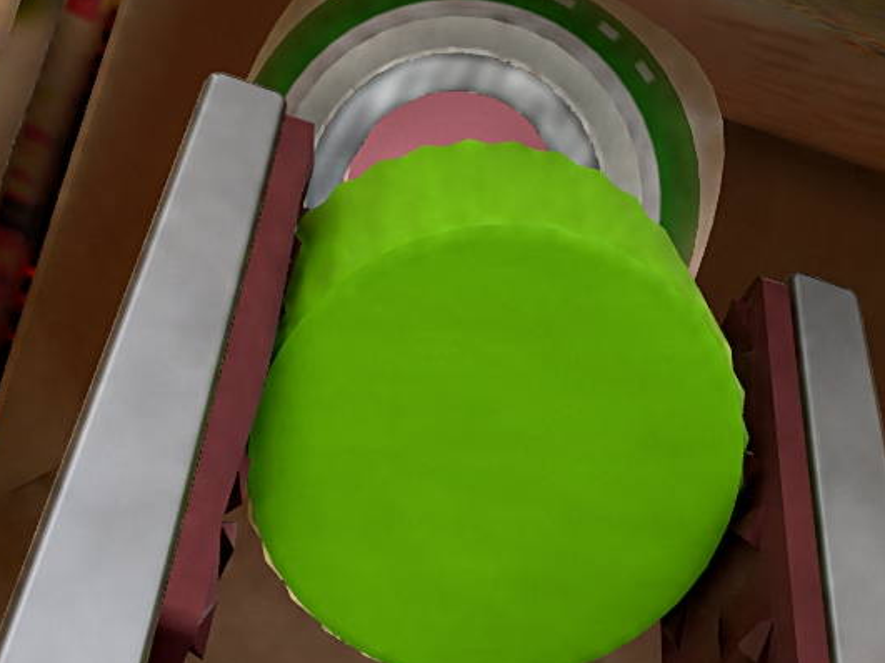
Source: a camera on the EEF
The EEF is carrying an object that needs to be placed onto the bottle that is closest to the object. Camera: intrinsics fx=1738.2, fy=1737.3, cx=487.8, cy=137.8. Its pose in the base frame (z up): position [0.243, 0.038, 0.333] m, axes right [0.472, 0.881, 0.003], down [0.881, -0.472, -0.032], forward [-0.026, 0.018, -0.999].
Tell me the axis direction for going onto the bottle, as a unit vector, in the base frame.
[0.00, 0.00, -1.00]
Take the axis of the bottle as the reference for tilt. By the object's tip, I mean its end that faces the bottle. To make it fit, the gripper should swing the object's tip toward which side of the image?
Right
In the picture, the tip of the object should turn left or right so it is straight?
right
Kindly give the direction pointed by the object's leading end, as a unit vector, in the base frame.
[-0.29, 0.05, -0.96]
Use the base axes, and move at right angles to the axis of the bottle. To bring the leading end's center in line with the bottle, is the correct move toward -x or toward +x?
-x
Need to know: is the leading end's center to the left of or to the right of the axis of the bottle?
Right
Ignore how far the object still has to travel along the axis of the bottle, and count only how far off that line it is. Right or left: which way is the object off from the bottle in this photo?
It's off to the right.
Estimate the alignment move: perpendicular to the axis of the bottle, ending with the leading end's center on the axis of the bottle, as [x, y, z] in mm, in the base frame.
[-10.5, 3.5, 0.0]
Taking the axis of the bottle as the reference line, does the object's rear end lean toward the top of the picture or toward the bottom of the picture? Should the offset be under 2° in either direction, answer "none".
Down
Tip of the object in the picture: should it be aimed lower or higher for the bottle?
lower
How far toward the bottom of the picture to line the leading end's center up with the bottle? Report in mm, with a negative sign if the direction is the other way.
-10.9
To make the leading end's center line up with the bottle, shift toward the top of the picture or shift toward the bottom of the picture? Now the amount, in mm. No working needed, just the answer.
Up, 10.9 mm
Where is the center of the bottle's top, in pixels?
[454, 200]
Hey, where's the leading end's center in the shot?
[476, 362]
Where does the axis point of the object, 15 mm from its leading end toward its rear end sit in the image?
[497, 454]
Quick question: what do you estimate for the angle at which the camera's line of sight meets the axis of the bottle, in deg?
1°
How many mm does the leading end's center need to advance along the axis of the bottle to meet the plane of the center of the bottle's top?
Unclear from nearly end-on: roughly 25 to 41 mm. A side view would settle it.
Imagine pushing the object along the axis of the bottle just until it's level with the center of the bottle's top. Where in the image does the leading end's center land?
[477, 330]
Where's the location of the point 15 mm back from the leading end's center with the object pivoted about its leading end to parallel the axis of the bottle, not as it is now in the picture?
[475, 386]
